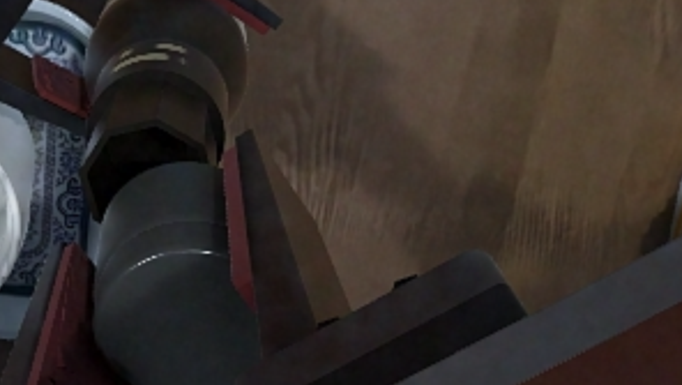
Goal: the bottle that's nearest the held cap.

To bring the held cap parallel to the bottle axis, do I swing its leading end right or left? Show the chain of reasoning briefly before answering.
Leading end at (186, 238)
20 mm back along its center line: (189, 303)
If it were straight, that would be at (183, 297)
The difference has a component of 6.9 px right
At about 6.19 px/mm, that's 6.9 / 6.19 = 1.1 mm
Its back end leans asin(1.1 / 20) = 3° that way, so its leading end points left
Final answer: Right
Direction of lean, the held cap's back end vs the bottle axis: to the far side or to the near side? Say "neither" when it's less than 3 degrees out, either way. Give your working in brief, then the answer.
If it were straight, the held cap would be seen about 28° from end-on
It's seen about 32° from end-on
Its back end leans 32 - 28 = 4° to the far side, so its leading end points to the near side
Final answer: Far side
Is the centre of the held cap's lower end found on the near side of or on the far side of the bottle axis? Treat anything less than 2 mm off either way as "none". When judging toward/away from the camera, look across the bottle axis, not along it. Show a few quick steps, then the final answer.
Leading end at (186, 238), bottle at (147, 183)
Gap along the axis ≈ 5.8 mm
Pushed straight on, it lands at (187, 223)
Its miss has a component of 35.6 px to the far side
Scale that way ≈ 4.81 px/mm
Offset = 35.6 / 4.81 = 7.4 mm
Final answer: Far side
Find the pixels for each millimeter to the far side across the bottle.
4.9
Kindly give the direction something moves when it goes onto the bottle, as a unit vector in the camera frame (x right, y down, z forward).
[0.00, -0.36, 0.93]
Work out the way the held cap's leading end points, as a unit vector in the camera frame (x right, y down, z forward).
[-0.05, -0.42, 0.91]
